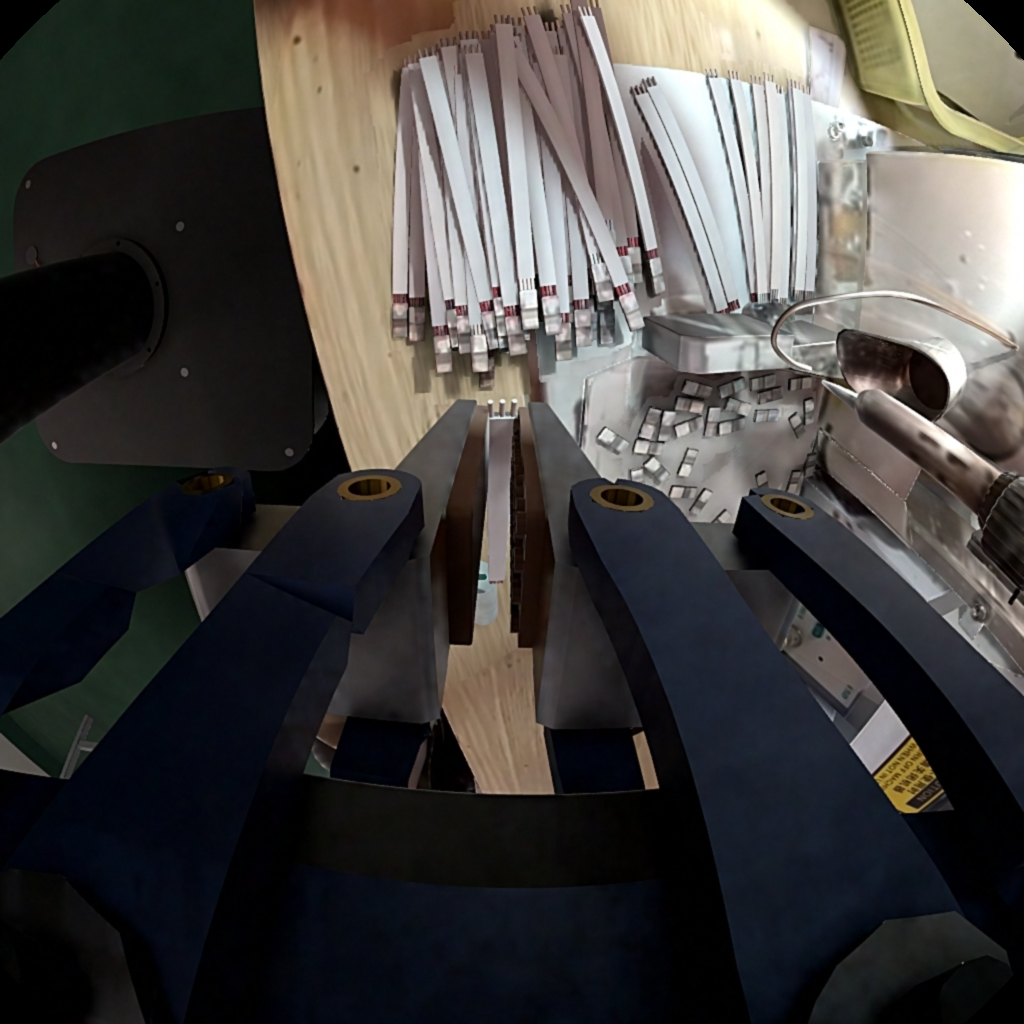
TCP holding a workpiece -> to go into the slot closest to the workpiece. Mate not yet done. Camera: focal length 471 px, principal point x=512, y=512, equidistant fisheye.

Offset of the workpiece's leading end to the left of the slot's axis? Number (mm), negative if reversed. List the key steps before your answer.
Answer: Leading end at x=496, y=582, slot at x=478, y=577
Gap along the axis ≈ 17.8 mm
Pushed straight in, it lands at x=497, y=596
Its miss has a component of 16.6 px right
Scale that way ≈ 2.24 px/mm
Offset = 16.6 / 2.24 = 7.4 mm
Answer: -7.4

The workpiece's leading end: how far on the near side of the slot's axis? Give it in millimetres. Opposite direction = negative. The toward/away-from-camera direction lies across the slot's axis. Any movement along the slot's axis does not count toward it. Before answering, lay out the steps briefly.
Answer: Leading end at x=496, y=582, slot at x=478, y=577
Gap along the axis ≈ 17.8 mm
Pushed straight in, it lands at x=497, y=596
Its miss has a component of 21.0 px to the near side
Scale that way ≈ 2.09 px/mm
Offset = 21.0 / 2.09 = 10.0 mm
Answer: 10.0

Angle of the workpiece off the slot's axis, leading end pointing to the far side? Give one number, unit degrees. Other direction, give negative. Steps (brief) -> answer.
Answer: If it were straight, the workpiece would be seen about 21° from end-on
It's seen about 19° from end-on
Its tail end leans 21 - 19 = 2° to the near side, so its leading end points to the far side
Answer: 2

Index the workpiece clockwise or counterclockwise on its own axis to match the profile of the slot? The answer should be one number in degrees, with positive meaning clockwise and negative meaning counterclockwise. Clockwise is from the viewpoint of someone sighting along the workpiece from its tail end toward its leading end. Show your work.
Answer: Across its leading end, its midline runs from x=489, y=582 to x=503, y=581
Matched to the slot, that would run from x=489, y=582 to x=503, y=582
So it's rolled about 1° counterclockwise
Answer: 1

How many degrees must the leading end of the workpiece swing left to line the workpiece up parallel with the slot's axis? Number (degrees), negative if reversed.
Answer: -1
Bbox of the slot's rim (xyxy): [470, 573, 487, 580]
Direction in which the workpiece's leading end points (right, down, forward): [-0.04, 0.45, 0.89]
